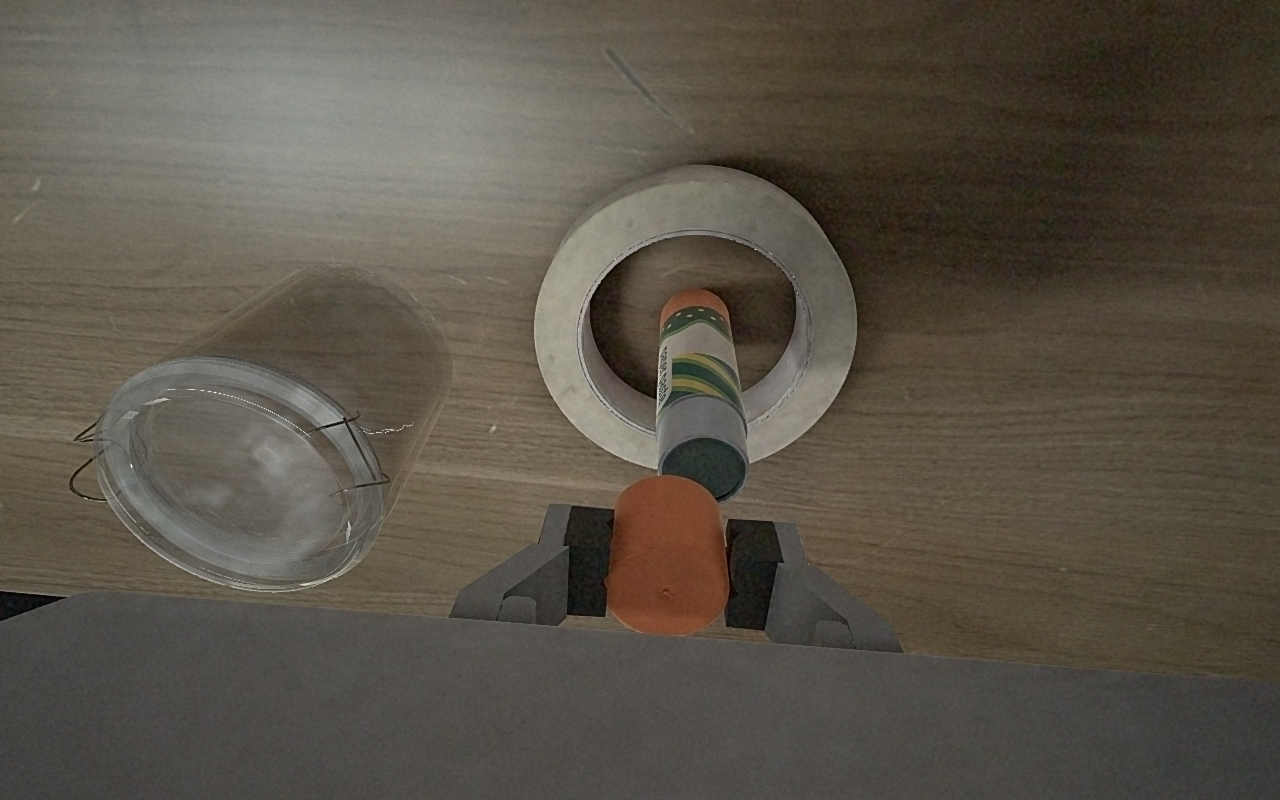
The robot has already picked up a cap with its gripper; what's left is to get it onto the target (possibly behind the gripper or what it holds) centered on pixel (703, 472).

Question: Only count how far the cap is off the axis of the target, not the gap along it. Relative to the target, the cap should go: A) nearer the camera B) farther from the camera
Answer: B
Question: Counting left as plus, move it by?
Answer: -9.6 mm
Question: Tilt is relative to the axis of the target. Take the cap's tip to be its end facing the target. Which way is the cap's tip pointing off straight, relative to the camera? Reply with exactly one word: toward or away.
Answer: away
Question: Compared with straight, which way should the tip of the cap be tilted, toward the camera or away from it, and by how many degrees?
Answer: Toward the camera, 4°
